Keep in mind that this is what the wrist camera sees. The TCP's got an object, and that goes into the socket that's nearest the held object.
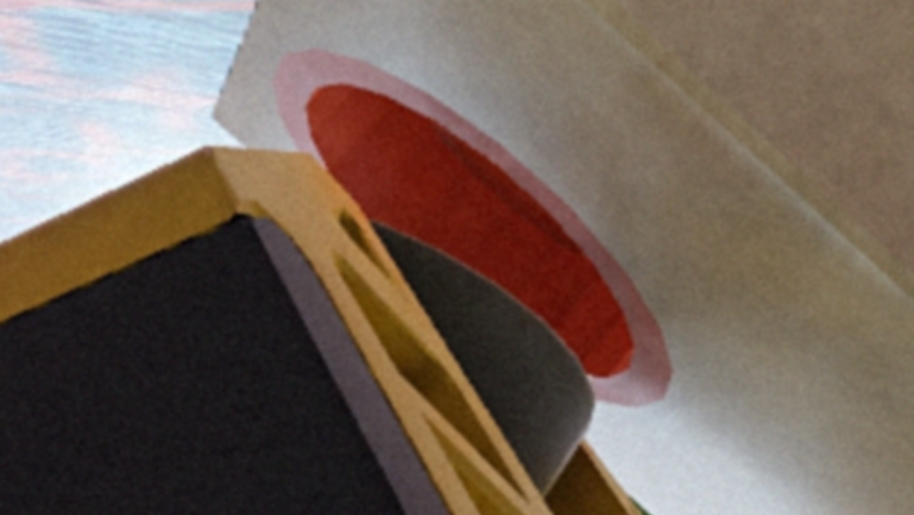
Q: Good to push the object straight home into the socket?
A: No. Swing the object's tail end 12° left and 3° away from the camera, pivoting on its leading end. Shift the object 0.8 mm left and 2.8 mm away from the camera. Then guide it straight in.
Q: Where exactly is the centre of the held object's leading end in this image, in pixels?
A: x=414, y=310
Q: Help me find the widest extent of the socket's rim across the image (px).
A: 420 px
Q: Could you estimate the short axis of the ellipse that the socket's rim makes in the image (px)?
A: 134 px
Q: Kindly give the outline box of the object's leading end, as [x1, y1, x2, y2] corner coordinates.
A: [233, 192, 603, 418]
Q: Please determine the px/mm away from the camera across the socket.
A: 4.9
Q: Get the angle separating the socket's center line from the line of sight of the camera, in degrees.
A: 72°
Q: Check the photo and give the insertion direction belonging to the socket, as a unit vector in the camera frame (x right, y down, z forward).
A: [0.65, -0.72, 0.25]
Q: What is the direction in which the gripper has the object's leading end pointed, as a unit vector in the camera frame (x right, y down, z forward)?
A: [0.47, -0.83, 0.31]
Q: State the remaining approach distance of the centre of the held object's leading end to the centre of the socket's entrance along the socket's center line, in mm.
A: 6.7 mm
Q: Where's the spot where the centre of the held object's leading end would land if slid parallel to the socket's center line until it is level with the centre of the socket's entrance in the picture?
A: x=482, y=233
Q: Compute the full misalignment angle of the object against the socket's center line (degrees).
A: 12°
